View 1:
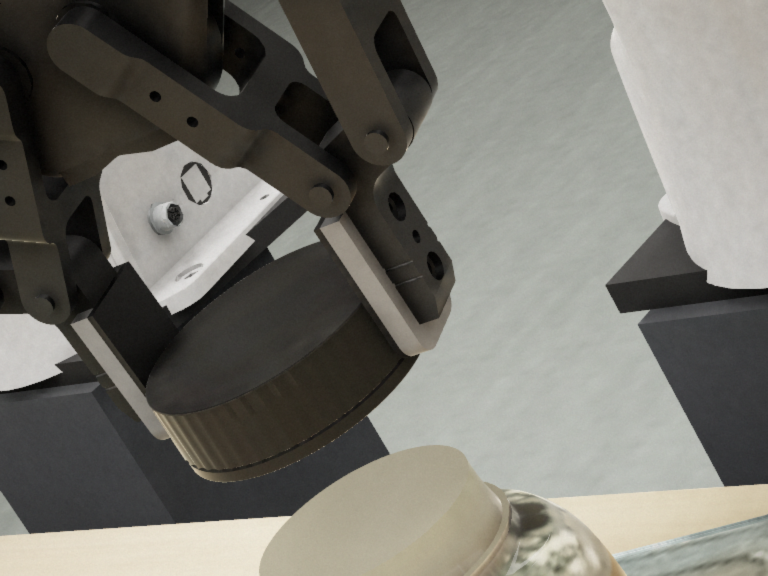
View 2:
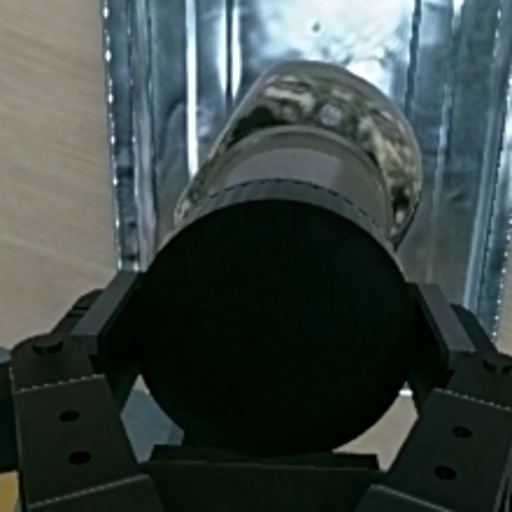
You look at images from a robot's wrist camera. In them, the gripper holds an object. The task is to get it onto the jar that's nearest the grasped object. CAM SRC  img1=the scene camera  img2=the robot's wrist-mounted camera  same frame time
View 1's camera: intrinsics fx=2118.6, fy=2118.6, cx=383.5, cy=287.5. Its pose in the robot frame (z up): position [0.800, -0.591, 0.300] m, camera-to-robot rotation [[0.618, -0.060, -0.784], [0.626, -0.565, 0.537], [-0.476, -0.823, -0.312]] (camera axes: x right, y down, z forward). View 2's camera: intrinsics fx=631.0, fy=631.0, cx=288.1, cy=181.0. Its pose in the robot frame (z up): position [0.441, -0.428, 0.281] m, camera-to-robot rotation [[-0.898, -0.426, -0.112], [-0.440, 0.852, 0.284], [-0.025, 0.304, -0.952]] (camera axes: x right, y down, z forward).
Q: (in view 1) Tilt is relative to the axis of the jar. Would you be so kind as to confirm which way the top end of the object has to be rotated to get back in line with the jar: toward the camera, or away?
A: Away
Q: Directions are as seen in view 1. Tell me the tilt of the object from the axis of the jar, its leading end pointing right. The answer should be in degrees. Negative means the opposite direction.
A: 3.3
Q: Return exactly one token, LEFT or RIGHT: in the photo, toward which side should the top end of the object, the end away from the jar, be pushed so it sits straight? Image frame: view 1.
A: RIGHT
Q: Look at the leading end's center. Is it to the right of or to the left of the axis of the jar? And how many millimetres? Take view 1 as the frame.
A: 4.6 mm right
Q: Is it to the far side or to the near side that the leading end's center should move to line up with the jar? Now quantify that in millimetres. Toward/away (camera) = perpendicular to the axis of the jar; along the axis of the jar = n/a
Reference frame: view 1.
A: 0.7 mm to the near side
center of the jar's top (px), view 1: [362, 517]
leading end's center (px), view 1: [308, 388]
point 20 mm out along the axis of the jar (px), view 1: [320, 447]
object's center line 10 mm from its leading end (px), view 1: [285, 354]
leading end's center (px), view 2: [277, 301]
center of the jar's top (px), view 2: [293, 237]
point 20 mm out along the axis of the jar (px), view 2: [292, 266]
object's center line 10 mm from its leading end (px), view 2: [276, 319]
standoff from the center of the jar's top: 33.6 mm
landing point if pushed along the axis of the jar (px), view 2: [282, 247]
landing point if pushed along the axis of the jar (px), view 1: [379, 505]
